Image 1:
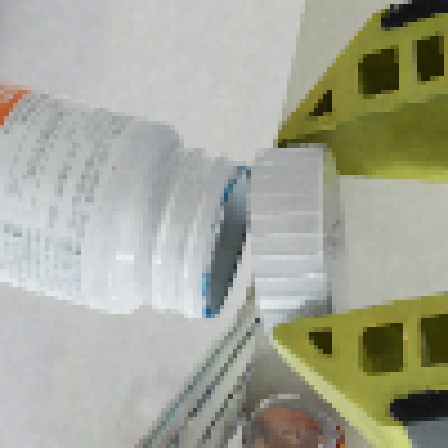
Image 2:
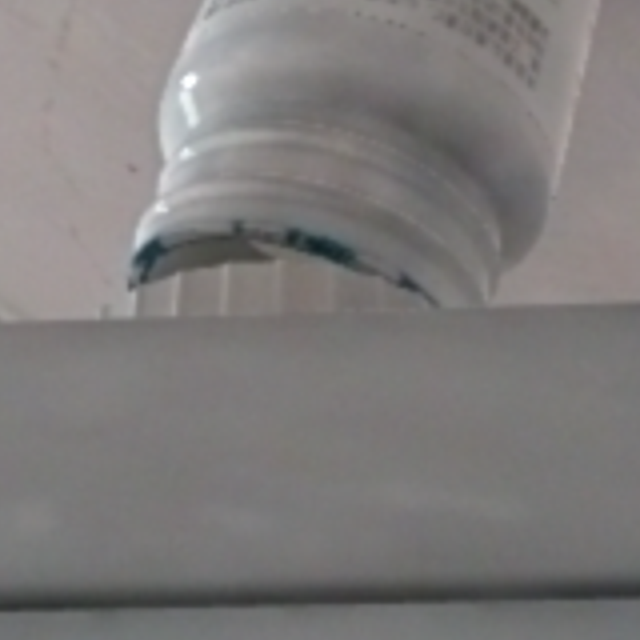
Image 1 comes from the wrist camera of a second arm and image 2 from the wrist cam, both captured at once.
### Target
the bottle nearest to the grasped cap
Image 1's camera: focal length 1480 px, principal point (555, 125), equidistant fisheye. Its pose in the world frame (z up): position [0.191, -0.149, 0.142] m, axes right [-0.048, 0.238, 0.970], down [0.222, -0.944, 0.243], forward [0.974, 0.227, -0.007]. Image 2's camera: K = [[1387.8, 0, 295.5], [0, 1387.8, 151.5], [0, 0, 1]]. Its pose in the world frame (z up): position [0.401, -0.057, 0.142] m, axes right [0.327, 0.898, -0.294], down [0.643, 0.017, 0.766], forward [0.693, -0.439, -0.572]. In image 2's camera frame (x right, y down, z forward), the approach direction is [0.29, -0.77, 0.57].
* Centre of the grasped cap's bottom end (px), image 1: (266, 245)
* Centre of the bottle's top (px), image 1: (231, 242)
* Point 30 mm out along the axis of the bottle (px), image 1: (362, 277)
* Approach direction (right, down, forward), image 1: [-0.97, -0.24, 0.01]
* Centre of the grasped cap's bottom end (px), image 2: (274, 400)
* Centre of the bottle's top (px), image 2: (293, 335)
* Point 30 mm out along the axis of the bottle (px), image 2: (191, 624)
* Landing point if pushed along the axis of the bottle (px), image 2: (299, 330)
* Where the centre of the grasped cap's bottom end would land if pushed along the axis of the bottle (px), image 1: (231, 236)

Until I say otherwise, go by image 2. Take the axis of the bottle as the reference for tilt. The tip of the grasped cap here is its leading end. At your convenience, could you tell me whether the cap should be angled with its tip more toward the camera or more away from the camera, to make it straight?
Toward

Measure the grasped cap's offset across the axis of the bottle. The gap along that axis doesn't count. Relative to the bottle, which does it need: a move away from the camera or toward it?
away

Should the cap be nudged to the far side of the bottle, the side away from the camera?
Yes

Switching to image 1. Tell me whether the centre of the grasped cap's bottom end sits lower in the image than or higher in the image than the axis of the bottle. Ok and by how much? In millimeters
Higher, 1.3 mm

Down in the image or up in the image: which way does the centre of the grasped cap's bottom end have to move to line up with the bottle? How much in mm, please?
Down, 1.3 mm

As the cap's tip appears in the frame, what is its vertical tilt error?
Tip tilted down

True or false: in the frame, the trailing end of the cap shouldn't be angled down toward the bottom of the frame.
False
